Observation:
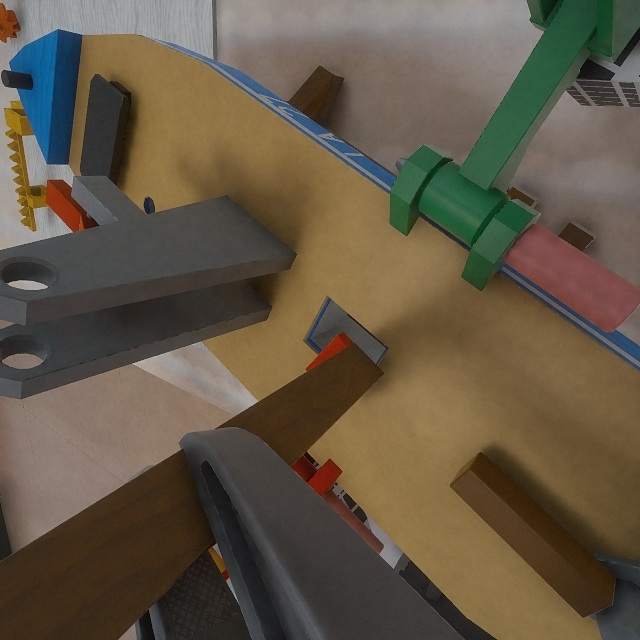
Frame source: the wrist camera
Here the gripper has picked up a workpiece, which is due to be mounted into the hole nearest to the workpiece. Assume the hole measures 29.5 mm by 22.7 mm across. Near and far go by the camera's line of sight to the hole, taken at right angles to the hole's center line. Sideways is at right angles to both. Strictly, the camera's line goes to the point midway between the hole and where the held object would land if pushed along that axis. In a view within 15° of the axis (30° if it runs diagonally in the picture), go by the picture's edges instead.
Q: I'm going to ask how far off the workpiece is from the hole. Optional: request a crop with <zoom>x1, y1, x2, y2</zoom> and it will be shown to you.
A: <zoom>170, 210, 460, 500</zoom>
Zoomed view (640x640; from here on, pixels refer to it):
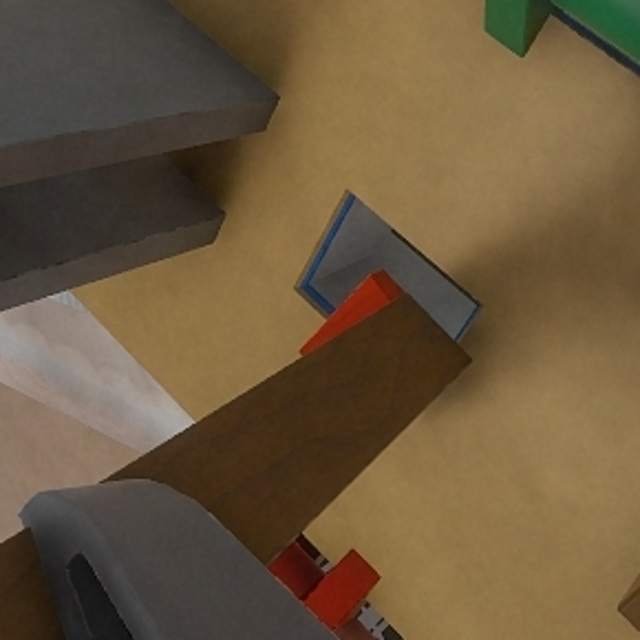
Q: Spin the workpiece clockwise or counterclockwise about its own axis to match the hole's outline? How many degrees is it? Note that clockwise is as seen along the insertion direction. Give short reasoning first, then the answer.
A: Across its leading end, its midline runs from [346, 306] to [432, 397]
Matched to the hole, that would run from [341, 312] to [438, 391]
So it's rolled about 8° clockwise
=> counterclockwise, 8°
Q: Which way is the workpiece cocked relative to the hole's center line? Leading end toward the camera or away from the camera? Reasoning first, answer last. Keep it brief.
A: If it were straight, the workpiece would be seen about 39° from end-on
It's seen about 25° from end-on
Its rear end leans 39 - 25 = 14° toward the camera, so its leading end points away from the camera
=> away
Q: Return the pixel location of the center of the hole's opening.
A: [381, 296]
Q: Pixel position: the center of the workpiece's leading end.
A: [389, 351]
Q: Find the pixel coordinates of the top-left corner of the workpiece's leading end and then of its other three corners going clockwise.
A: [385, 264], [474, 357], [392, 435], [308, 345]
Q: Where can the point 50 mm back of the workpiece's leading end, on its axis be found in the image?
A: [257, 449]
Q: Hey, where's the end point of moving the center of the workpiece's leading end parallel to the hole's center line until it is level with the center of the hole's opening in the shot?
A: [402, 343]
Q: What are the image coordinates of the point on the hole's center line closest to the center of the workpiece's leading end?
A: [368, 303]
